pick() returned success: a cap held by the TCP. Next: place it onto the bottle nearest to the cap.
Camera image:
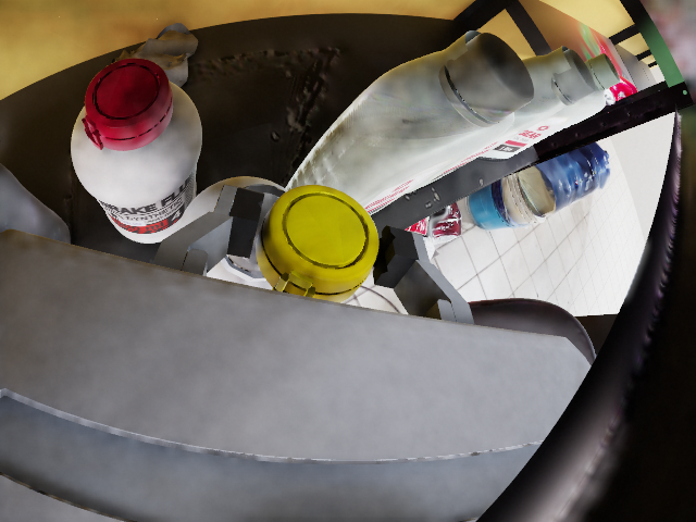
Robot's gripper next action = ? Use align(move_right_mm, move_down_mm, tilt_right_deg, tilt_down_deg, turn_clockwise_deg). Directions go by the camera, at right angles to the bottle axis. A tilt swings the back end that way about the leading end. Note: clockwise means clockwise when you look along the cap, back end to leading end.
align(-15.7, -12.9, 3, 20, 0)
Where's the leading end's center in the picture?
[311, 256]
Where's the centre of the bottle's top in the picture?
[264, 228]
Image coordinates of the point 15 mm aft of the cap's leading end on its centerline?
[323, 235]
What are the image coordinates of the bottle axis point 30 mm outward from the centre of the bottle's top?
[283, 207]
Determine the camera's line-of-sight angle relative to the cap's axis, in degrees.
34 degrees
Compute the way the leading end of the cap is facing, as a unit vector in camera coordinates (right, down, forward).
[-0.36, 0.48, 0.80]
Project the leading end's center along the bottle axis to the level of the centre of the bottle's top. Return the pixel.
[299, 261]
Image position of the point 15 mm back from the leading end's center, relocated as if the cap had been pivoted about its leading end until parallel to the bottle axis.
[326, 249]
